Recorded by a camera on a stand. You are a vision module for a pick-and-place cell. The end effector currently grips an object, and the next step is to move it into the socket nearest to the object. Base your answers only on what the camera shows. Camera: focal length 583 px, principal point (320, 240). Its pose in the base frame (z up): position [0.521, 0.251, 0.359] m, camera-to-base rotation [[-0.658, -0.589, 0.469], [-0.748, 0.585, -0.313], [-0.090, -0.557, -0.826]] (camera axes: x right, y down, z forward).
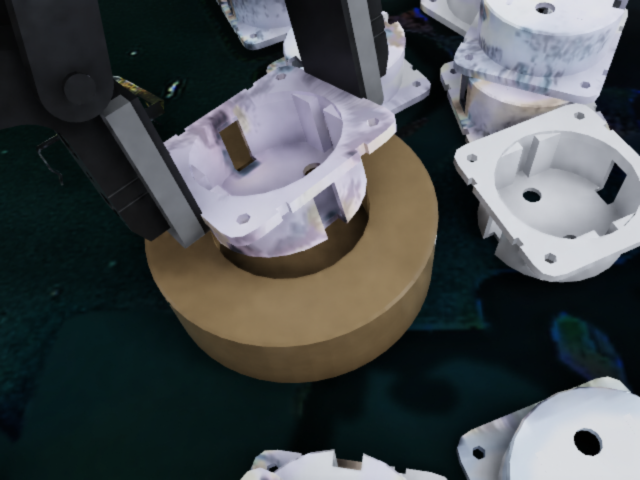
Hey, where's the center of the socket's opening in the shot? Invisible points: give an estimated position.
(289, 209)
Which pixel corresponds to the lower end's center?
(286, 196)
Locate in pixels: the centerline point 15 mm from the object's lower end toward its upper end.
(268, 150)
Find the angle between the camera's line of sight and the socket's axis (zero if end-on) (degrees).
37.9 deg
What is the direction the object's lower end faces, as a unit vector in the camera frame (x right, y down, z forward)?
[0.24, 0.65, 0.72]
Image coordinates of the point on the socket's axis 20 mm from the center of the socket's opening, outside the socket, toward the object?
(277, 157)
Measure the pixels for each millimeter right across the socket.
3.8
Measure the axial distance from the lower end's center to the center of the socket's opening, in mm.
5.8 mm
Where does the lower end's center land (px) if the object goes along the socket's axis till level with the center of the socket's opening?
(289, 209)
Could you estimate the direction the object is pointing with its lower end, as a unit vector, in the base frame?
[-0.20, -0.02, -0.98]
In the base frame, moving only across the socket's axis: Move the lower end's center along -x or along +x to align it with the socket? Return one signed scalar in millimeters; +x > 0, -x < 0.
0.3
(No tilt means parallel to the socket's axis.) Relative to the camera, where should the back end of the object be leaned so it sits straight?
Toward the camera
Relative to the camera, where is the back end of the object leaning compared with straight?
Away from the camera
